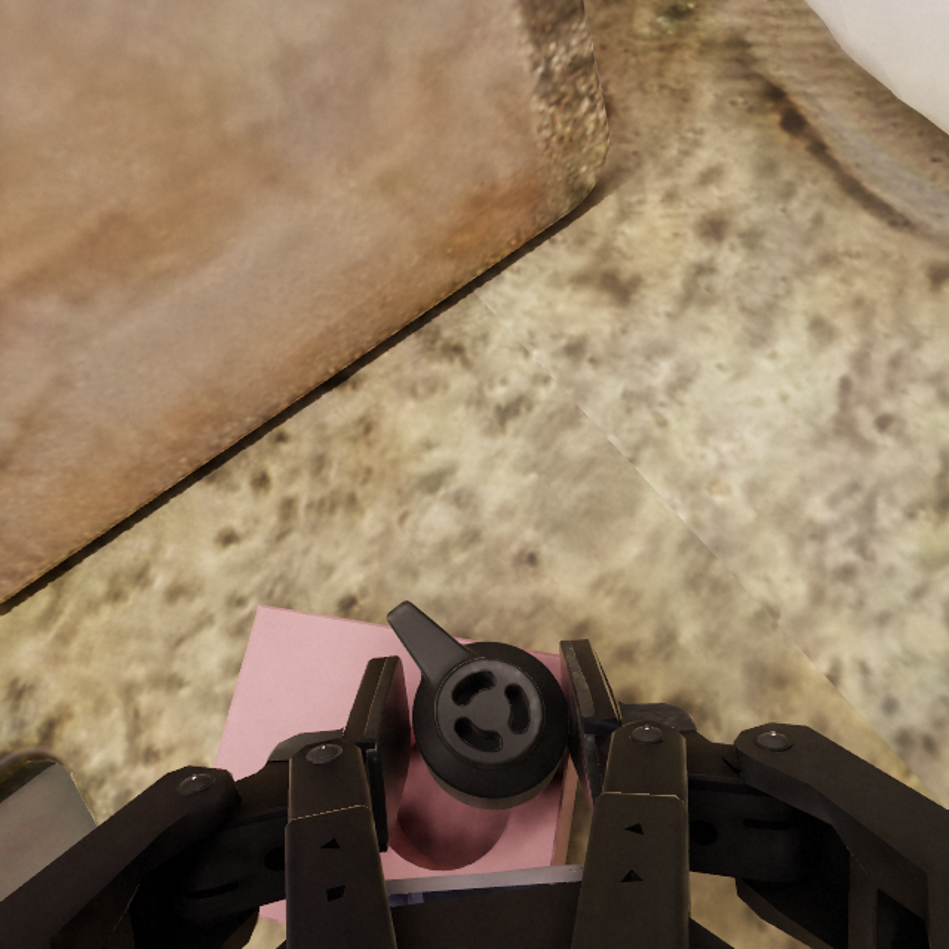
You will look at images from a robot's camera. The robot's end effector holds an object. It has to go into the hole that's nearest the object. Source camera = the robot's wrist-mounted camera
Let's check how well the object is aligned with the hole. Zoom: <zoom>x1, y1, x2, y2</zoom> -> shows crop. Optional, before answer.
<zoom>260, 490, 700, 930</zoom>
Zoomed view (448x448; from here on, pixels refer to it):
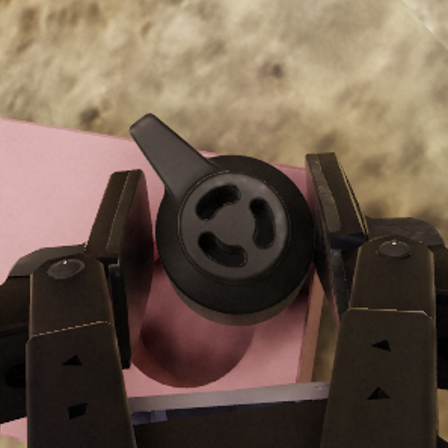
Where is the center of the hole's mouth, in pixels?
(184, 308)
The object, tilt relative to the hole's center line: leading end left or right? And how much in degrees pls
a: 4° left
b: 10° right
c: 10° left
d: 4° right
c
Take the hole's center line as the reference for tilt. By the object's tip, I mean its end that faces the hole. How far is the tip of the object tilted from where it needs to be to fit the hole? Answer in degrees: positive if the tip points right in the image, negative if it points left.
-10°
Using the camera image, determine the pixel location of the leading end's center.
(235, 251)
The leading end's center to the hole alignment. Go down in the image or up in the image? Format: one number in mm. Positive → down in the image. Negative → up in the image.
11.5
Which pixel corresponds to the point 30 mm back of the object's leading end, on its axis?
(236, 223)
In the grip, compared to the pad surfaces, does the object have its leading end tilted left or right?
Left
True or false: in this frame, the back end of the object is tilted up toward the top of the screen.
True
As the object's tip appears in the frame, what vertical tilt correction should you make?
Tip tilted up
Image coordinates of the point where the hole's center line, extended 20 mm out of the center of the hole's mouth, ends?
(161, 306)
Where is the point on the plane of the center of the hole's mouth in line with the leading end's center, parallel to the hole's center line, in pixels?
(239, 252)
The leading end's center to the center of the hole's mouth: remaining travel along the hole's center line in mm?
Hard to tell from nearly end-on: about 0 to 16 mm. A look from the side would help.
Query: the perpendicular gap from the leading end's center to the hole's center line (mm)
16.9 mm
